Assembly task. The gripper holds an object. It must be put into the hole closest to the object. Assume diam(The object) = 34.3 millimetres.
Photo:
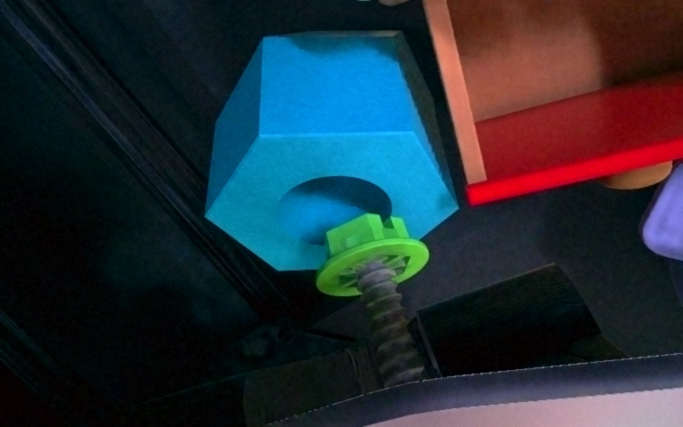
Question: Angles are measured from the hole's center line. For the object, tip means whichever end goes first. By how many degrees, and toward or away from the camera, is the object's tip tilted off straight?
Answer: 7 degrees, toward the camera.
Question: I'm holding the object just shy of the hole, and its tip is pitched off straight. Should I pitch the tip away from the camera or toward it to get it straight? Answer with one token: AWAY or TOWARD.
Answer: AWAY
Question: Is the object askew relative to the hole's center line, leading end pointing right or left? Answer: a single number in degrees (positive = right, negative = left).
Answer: -10
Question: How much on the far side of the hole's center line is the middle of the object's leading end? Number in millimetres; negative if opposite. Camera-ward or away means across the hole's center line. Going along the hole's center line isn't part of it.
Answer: -1
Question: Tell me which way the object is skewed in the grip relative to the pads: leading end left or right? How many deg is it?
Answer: left, 1°
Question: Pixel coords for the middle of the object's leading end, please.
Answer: (361, 234)
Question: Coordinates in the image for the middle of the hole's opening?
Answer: (334, 214)
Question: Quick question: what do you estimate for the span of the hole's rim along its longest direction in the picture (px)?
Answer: 117 px
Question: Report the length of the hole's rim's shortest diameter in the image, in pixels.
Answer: 69 px
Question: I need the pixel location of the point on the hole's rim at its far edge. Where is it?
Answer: (337, 245)
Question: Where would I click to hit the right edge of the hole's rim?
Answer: (392, 208)
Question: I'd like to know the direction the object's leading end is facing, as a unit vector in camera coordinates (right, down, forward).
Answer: [-0.24, -0.84, 0.48]
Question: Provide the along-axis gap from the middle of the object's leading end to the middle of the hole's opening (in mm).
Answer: 10 mm
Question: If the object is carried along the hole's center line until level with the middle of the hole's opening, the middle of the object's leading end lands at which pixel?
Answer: (359, 209)
